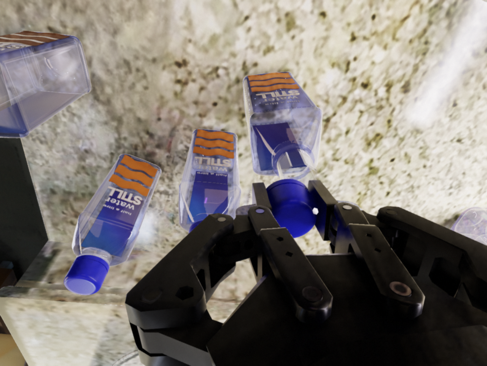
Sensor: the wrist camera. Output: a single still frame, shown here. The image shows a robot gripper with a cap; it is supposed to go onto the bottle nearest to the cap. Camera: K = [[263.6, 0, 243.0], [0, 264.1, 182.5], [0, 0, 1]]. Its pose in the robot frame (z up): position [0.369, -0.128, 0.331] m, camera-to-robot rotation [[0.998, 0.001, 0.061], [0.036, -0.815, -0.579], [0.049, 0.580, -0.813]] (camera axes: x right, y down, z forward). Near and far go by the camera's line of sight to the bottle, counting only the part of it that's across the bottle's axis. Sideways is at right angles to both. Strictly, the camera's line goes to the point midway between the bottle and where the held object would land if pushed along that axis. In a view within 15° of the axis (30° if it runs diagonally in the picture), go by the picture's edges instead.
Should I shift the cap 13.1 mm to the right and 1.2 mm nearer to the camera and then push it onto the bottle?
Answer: Yes. It's already straight, so go ahead.
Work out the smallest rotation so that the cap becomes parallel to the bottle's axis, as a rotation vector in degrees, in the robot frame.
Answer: [2, 1, 0]
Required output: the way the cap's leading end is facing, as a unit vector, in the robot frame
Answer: [0.01, -0.03, -1.00]
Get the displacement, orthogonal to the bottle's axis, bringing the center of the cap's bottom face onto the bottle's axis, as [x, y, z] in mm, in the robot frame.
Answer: [11.7, 6.2, 0.0]
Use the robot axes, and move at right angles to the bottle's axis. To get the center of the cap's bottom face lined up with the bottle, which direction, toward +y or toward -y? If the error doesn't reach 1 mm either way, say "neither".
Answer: +y
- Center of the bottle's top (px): (299, 179)
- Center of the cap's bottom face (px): (285, 199)
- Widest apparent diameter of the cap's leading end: 49 px
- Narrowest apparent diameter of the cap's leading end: 38 px
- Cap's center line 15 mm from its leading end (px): (289, 213)
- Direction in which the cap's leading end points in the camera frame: [-0.04, -0.55, 0.83]
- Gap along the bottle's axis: 14.1 mm
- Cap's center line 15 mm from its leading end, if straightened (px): (289, 214)
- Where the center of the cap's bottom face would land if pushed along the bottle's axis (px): (281, 186)
